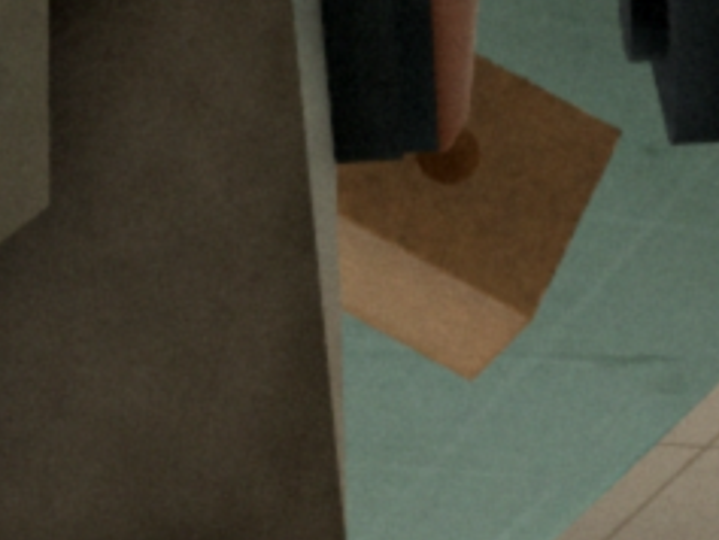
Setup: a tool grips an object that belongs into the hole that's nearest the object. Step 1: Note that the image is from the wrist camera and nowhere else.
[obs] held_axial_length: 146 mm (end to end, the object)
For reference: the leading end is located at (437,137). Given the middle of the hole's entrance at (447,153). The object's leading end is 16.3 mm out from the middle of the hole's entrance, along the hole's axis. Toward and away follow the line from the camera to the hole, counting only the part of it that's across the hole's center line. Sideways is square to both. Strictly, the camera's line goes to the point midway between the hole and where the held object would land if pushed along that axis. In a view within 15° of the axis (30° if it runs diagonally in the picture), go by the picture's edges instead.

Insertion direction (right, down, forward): [-0.10, 0.40, 0.91]
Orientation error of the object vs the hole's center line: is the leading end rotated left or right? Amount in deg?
6.6° right
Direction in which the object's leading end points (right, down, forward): [0.04, 0.39, 0.92]
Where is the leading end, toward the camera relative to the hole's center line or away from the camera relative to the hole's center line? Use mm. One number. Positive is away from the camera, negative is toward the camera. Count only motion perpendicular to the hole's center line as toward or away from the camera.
-3.8
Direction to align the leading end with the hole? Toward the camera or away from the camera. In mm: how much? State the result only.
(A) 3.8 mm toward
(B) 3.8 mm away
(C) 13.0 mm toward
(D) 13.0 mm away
B
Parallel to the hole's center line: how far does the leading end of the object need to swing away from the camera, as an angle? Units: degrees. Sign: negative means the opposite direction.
-4.5
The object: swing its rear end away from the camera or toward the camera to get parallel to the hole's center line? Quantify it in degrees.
4.5° away
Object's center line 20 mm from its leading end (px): (436,88)
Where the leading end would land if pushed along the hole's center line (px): (419,173)
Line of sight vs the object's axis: 14.2°
